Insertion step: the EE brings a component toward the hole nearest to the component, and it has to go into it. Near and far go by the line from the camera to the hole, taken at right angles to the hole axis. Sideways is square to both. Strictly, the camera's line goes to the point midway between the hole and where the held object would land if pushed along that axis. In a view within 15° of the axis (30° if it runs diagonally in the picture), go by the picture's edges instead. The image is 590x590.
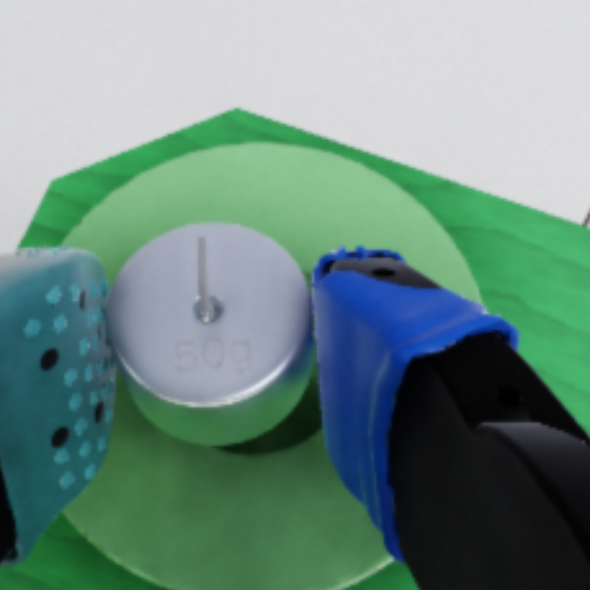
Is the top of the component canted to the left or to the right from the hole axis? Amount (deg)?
3° right
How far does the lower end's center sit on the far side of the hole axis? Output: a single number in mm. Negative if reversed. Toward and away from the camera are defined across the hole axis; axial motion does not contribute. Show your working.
Lower end at (219, 358), hole at (254, 353)
Gap along the axis ≈ 10.3 mm
Pushed straight in, it lands at (228, 377)
Its miss has a component of 13.8 px nearer to the camera
Scale that way ≈ 6.77 px/mm
Offset = 13.8 / 6.77 = 2.0 mm
=> -2.0
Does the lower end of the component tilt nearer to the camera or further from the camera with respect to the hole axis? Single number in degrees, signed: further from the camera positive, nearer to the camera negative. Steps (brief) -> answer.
Lower end at (219, 358)
20 mm back along its center line: (203, 288)
If it were straight, that would be at (199, 310)
The difference has a component of 20.5 px further from the camera
At about 8.3 px/mm, that's 20.5 / 8.3 = 2.5 mm
Its top leans asin(2.5 / 20) = 7° that way, so its lower end points nearer to the camera
=> -7
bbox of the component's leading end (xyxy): [126, 276, 312, 447]
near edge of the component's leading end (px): (249, 442)
